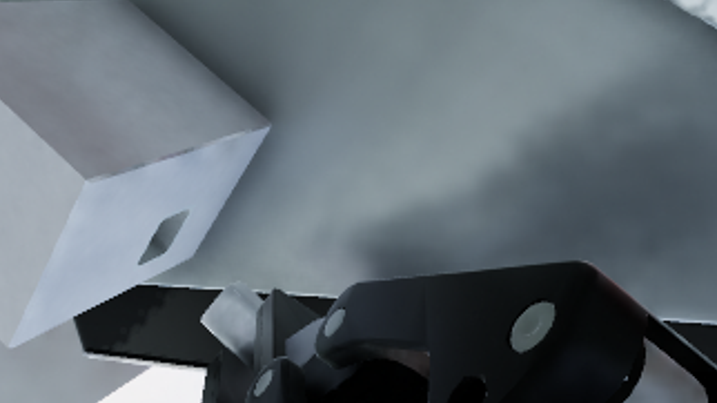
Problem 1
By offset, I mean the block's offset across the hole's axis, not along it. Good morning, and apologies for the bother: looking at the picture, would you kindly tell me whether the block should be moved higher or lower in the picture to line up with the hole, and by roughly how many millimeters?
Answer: Higher, by 2 mm
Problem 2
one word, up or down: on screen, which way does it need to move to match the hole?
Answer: up
